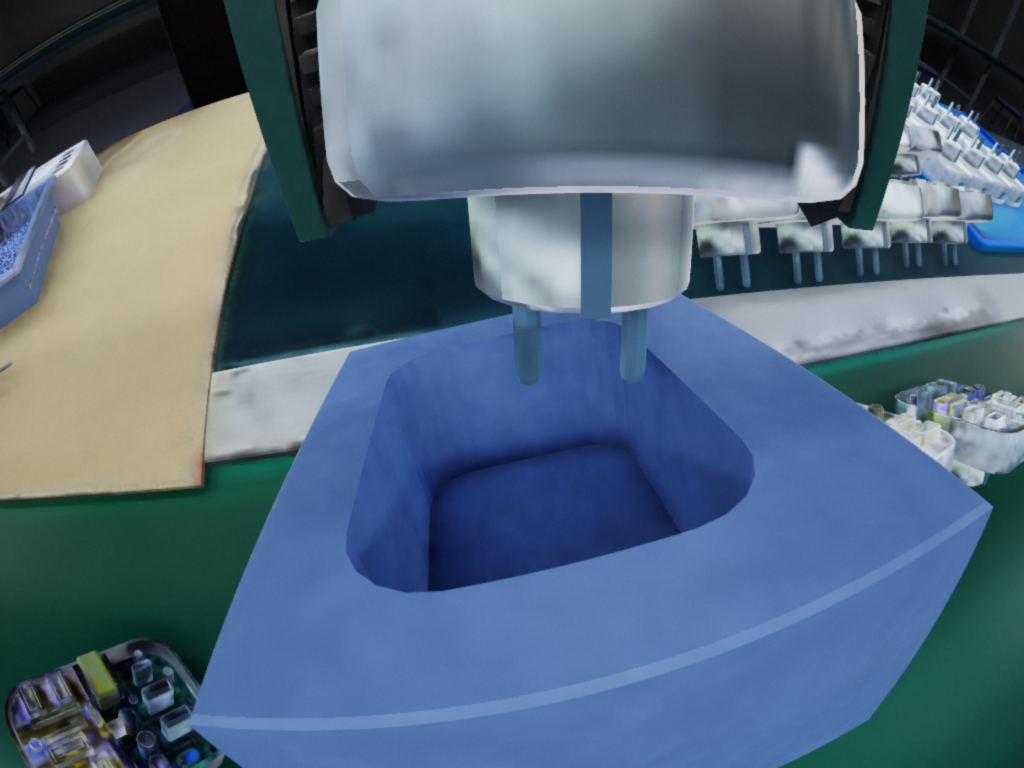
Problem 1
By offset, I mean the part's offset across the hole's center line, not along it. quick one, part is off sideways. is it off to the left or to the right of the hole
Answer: to the right
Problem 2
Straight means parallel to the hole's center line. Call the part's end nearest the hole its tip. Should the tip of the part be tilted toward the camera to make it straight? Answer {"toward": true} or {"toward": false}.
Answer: {"toward": true}
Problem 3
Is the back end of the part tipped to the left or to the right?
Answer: right
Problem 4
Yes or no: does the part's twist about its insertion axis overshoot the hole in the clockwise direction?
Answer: Yes
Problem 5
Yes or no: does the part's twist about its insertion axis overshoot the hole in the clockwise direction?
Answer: Yes
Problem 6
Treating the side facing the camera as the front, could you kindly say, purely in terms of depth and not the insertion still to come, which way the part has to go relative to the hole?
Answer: Toward the front
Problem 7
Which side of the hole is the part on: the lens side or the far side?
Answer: the far side
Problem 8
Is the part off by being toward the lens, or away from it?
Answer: Away from the lens, 1 mm.
